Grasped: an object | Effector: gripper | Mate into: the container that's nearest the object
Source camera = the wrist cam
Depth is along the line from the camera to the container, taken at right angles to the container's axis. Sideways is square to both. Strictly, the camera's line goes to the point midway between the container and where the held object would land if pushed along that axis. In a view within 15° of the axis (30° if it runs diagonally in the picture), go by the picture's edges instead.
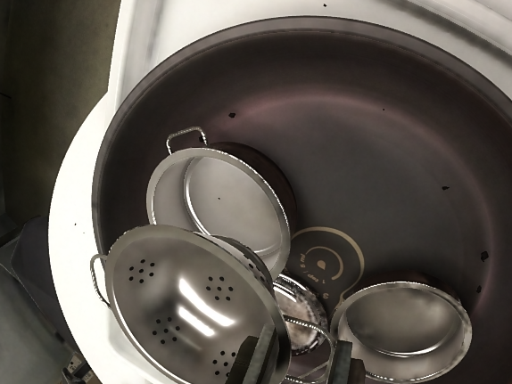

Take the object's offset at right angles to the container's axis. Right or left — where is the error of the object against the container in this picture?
Right
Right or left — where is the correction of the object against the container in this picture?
Left
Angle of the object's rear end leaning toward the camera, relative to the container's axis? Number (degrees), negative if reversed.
4.5
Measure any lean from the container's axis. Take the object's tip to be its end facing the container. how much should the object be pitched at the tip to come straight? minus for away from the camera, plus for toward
+4.5°
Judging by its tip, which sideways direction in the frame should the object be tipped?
Left
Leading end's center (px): (225, 282)
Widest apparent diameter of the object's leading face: 104 px
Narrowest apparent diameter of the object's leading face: 76 px
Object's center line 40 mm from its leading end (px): (185, 325)
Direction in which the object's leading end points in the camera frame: [0.40, -0.35, 0.85]
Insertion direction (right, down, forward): [0.40, -0.44, 0.81]
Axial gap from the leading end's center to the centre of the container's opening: 29 mm
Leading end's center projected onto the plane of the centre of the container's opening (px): (247, 254)
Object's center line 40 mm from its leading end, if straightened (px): (186, 331)
